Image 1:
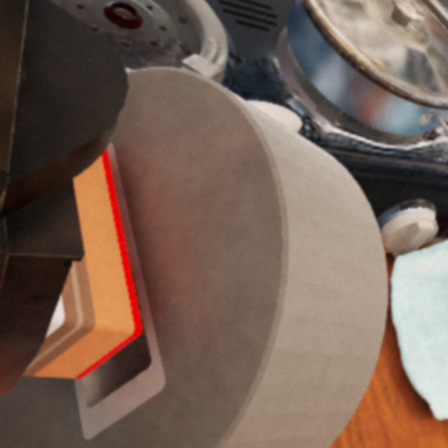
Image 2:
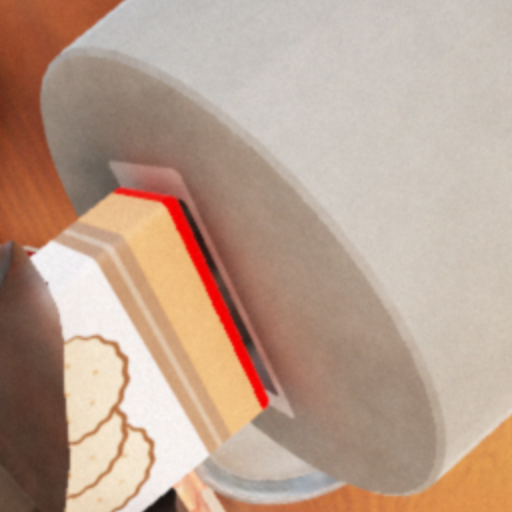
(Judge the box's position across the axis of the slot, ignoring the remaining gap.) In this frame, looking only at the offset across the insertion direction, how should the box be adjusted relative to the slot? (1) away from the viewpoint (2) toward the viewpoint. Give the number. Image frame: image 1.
1

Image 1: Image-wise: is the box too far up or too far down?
Too far up

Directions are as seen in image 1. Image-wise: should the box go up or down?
Down

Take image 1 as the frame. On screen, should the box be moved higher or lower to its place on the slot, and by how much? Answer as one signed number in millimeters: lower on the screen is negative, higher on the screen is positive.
-6 mm
